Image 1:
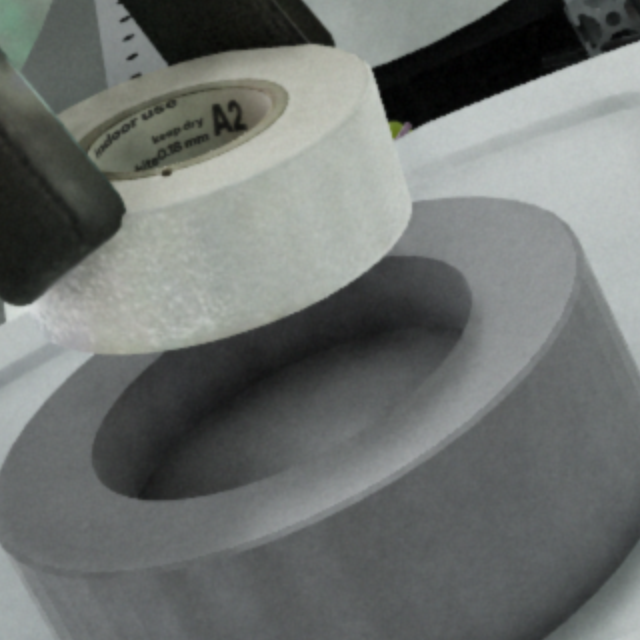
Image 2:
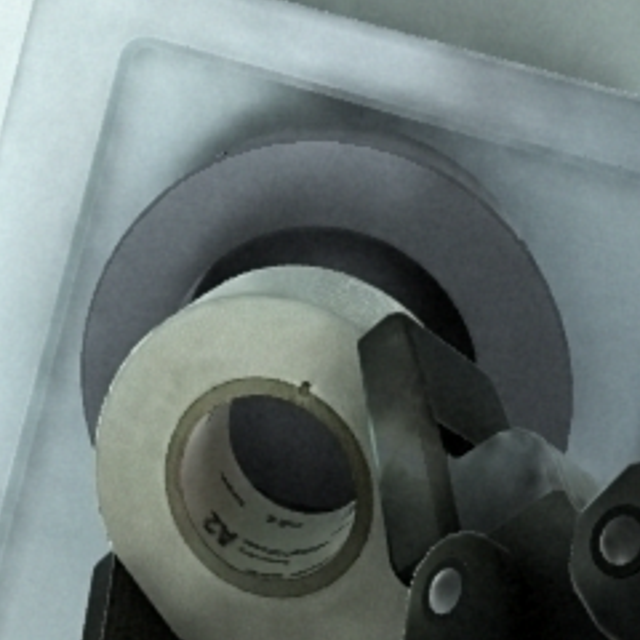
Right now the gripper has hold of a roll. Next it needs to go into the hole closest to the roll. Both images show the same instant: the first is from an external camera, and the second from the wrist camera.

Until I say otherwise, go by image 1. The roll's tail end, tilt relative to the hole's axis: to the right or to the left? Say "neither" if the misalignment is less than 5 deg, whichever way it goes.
right

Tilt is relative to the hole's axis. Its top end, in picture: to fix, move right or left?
left

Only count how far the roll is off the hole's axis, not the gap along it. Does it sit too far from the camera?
Yes.
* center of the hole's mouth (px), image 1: (279, 373)
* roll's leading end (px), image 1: (221, 259)
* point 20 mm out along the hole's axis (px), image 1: (218, 255)
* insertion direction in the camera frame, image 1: [0.42, 0.82, 0.39]
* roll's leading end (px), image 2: (303, 432)
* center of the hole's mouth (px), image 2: (318, 384)
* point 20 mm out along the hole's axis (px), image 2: (304, 430)
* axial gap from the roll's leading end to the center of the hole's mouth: 18.9 mm
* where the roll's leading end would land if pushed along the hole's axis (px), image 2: (316, 389)
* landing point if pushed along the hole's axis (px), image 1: (279, 371)
